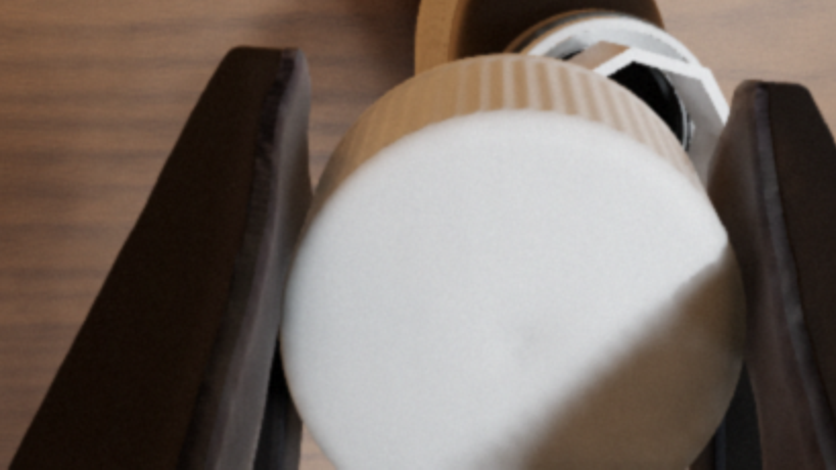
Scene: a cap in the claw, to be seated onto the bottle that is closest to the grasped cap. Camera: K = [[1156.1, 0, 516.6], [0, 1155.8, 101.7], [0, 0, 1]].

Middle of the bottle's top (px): (643, 155)

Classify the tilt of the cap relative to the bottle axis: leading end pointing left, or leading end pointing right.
Right

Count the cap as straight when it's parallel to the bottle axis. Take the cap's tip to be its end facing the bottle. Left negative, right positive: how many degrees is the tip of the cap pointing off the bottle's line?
10°
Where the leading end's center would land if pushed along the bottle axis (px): (438, 160)
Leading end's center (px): (509, 249)

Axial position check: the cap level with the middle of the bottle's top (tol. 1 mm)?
No
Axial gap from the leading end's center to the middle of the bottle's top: 40.1 mm

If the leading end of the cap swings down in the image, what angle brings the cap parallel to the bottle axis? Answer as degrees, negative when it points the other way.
7

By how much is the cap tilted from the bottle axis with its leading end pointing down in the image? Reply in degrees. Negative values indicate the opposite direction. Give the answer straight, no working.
-7
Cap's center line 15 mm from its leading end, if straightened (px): (555, 307)
